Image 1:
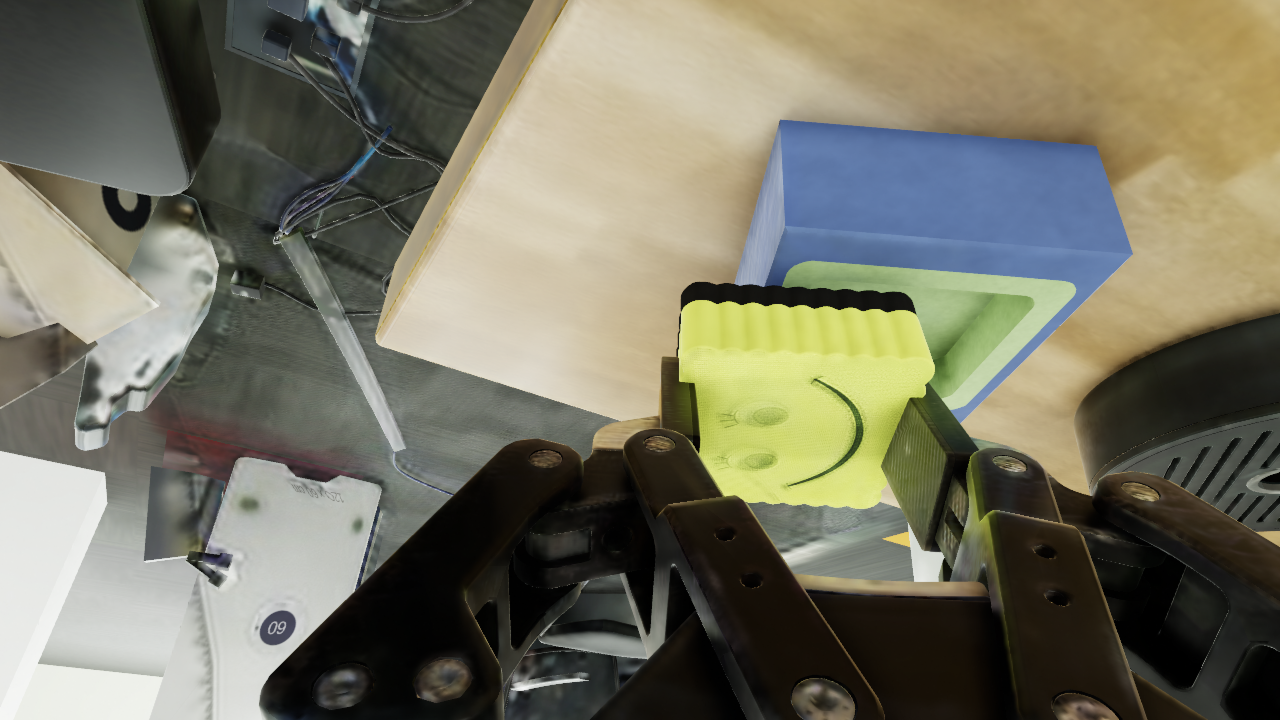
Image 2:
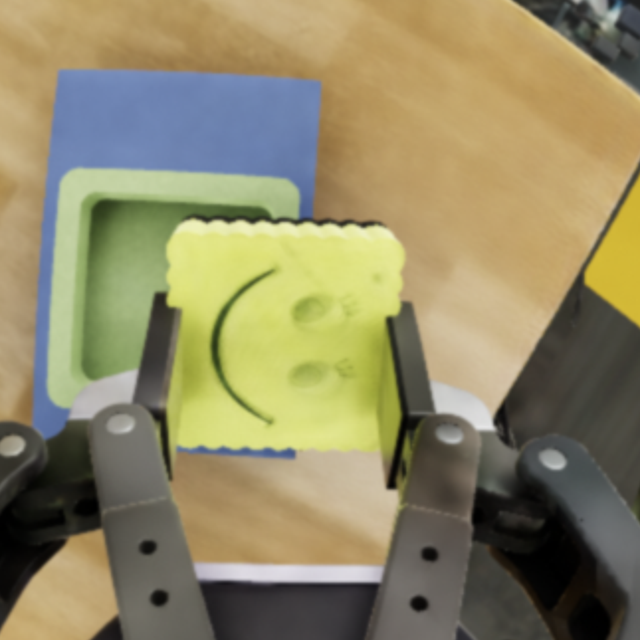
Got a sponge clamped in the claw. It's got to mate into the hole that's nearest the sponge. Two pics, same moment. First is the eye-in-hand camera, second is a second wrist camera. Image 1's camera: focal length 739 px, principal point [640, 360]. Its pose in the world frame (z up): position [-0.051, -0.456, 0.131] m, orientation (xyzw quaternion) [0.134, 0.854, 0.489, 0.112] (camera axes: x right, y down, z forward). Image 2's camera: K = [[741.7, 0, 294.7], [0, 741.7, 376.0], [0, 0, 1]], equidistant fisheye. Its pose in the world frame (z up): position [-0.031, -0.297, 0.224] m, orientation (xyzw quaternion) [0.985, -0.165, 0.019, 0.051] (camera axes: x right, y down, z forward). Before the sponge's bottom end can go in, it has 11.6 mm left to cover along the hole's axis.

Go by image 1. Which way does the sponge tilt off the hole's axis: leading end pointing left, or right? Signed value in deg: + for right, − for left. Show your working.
Leading end at [780, 368]
20 mm back along its center line: [789, 432]
If it were straight, that would be at [783, 446]
The difference has a component of 7.8 px right
At about 4.56 px/mm, that's 7.8 / 4.56 = 1.7 mm
Its tail end leans asin(1.7 / 20) = 5° that way, so its leading end points left
So: -5

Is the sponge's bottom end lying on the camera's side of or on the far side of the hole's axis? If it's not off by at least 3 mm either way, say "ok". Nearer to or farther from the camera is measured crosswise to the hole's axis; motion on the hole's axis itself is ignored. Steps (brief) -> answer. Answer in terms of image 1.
Leading end at [780, 368], hole at [888, 346]
Gap along the axis ≈ 11.6 mm
Pushed straight in, it lands at [779, 327]
Its miss has a component of 28.0 px towards the camera
Scale that way ≈ 2.08 px/mm
Offset = 28.0 / 2.08 = 13.5 mm
So: camera's side

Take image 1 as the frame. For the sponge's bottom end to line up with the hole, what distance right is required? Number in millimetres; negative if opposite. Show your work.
Leading end at [780, 368], hole at [888, 346]
Gap along the axis ≈ 11.6 mm
Pushed straight in, it lands at [779, 327]
Its miss has a component of 107.7 px left
Scale that way ≈ 4.14 px/mm
Offset = 107.7 / 4.14 = 26.0 mm
So: 26.0

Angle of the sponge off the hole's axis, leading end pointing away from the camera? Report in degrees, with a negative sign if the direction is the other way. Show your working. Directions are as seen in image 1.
If it were straight, the sponge would be seen about 61° from end-on
It's seen about 45° from end-on
Its tail end leans 61 - 45 = 16° towards the camera, so its leading end points away from the camera
So: 16

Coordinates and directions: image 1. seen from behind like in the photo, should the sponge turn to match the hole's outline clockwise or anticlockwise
clockwise
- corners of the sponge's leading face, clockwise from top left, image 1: [681, 279], [917, 290], [862, 443], [669, 432]
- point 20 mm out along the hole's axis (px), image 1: [897, 418]
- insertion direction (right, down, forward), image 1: [0.06, -0.87, 0.50]
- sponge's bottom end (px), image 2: [281, 318]
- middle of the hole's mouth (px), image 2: [170, 293]
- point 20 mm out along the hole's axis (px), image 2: [160, 291]
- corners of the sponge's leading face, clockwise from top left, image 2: [177, 213], [391, 220], [375, 415], [179, 410]
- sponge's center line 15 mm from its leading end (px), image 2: [282, 338]
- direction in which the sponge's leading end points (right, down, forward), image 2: [-0.03, -0.37, 0.93]
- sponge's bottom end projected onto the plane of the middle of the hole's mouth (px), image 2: [279, 318]

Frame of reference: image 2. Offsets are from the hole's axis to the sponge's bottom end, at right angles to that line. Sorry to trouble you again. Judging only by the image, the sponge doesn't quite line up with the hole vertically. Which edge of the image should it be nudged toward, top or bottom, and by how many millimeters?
Top, 6.6 mm
